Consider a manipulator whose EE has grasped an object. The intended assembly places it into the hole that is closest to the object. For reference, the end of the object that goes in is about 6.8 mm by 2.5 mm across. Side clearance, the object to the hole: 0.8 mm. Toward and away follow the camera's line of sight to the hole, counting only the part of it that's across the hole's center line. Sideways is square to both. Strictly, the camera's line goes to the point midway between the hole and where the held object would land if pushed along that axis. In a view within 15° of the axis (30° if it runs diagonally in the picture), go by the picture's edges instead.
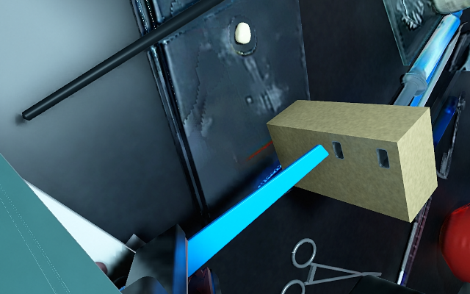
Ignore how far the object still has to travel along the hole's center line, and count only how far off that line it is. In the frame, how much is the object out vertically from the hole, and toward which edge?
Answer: 4.3 mm, toward the top edge

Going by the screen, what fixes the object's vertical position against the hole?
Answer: Bring it lower

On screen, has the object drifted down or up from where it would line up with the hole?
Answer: Up

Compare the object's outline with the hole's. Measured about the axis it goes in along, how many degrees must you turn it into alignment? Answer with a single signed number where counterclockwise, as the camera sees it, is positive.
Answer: -16 degrees

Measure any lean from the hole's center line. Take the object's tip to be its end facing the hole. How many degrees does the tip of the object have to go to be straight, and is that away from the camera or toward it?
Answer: 15°, away from the camera

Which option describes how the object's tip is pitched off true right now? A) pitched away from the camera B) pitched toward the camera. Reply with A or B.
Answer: B
